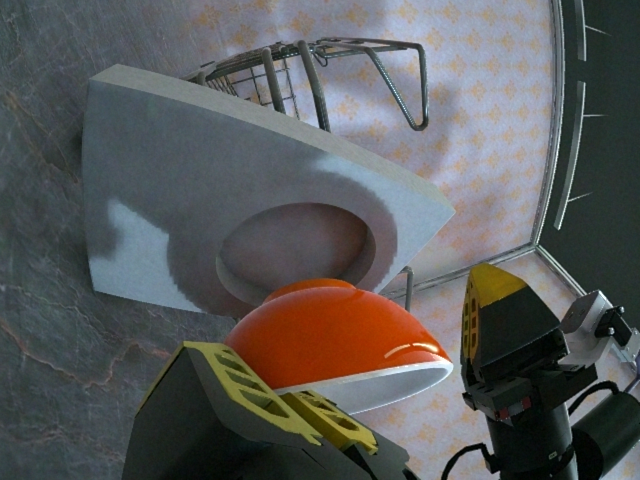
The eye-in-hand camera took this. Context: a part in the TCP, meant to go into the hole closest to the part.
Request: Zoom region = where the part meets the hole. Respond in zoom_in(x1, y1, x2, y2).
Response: zoom_in(140, 120, 460, 440)
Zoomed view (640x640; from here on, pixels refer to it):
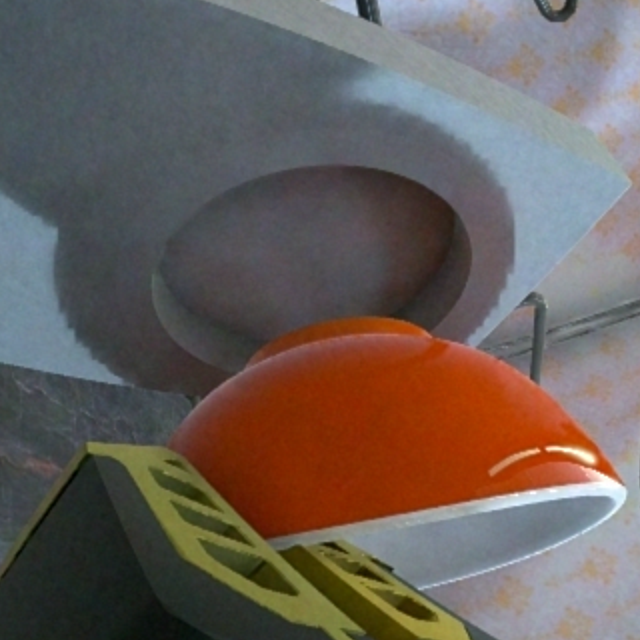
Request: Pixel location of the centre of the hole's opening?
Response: [315, 294]
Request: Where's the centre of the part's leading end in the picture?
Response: [340, 370]
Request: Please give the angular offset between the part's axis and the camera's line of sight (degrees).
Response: 62.1°
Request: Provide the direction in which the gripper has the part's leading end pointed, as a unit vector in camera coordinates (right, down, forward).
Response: [-0.17, -0.74, 0.65]
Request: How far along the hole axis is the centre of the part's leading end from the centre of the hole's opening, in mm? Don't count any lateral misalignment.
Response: 12.9 mm
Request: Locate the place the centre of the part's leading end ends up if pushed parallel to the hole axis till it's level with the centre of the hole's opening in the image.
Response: [333, 332]
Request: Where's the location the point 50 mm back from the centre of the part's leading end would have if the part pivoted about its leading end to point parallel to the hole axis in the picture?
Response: [377, 545]
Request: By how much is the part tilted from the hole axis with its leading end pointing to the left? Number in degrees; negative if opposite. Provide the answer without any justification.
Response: -0.9
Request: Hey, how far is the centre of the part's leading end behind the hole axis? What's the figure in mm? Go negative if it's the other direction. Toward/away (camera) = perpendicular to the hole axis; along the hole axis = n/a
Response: +18.3
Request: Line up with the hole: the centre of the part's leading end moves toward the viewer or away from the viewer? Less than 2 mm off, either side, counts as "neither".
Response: Toward
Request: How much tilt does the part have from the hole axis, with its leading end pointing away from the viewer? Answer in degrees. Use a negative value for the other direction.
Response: -3.1
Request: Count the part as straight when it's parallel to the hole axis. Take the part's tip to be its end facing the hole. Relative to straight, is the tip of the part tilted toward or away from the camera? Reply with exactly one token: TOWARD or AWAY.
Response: TOWARD
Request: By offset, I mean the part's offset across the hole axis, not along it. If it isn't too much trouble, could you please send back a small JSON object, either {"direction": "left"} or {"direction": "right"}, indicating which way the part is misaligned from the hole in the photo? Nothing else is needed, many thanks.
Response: {"direction": "right"}
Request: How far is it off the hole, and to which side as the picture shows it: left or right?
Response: 2.8 mm to the right
